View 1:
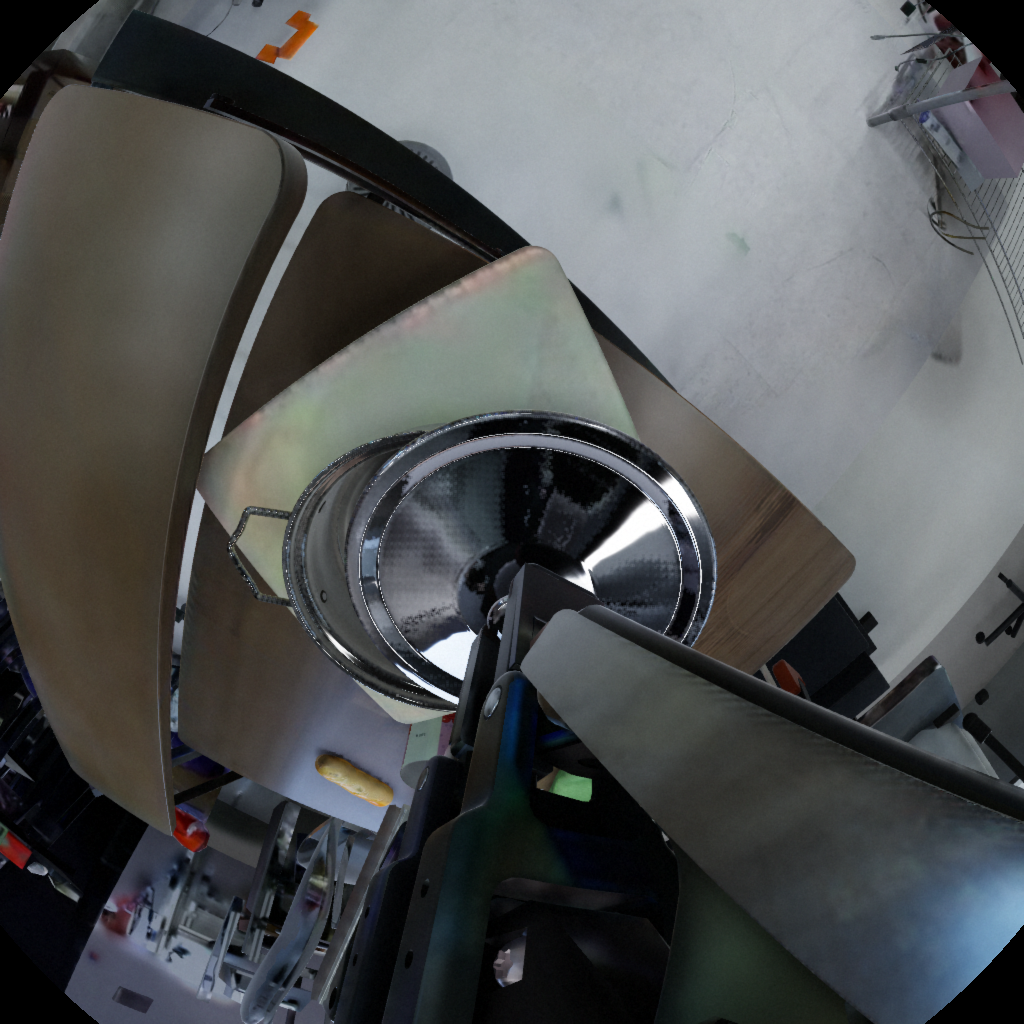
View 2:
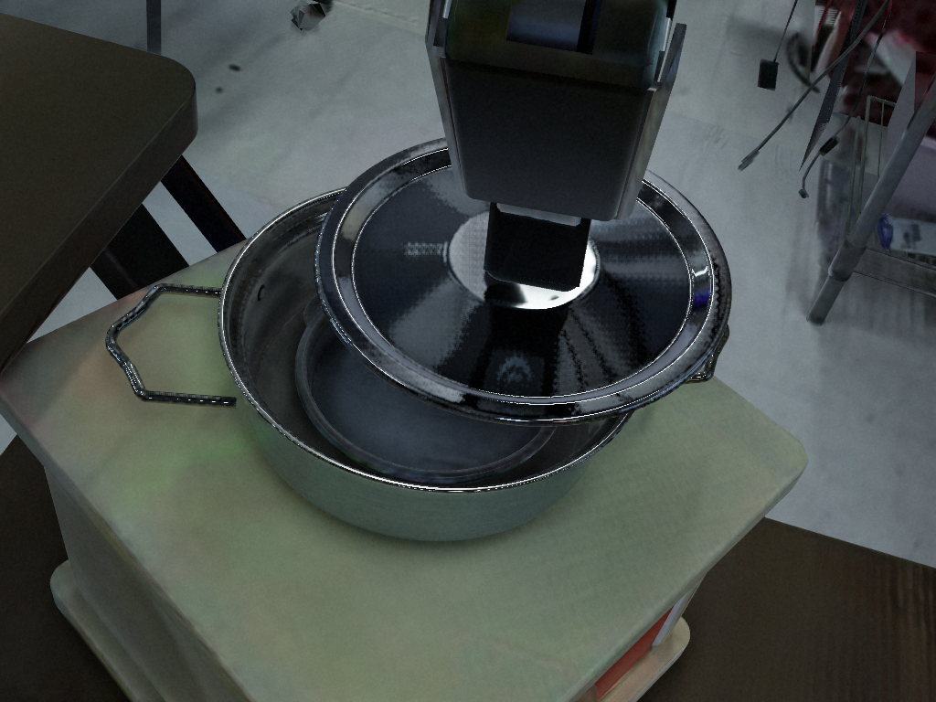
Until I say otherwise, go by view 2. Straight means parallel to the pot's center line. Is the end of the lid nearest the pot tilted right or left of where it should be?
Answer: right
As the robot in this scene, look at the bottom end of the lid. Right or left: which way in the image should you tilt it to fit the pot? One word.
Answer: left
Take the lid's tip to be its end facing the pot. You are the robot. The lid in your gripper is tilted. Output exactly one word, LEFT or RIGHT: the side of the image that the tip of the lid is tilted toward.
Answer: RIGHT
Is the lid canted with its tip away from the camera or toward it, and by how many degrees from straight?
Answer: Tip away from the camera, 2°
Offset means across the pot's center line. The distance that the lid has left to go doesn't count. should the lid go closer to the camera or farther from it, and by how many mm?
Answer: closer to the camera, 16.2 mm
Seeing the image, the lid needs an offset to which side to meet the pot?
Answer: The left
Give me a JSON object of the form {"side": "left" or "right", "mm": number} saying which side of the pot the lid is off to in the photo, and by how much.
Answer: {"side": "right", "mm": 16.9}
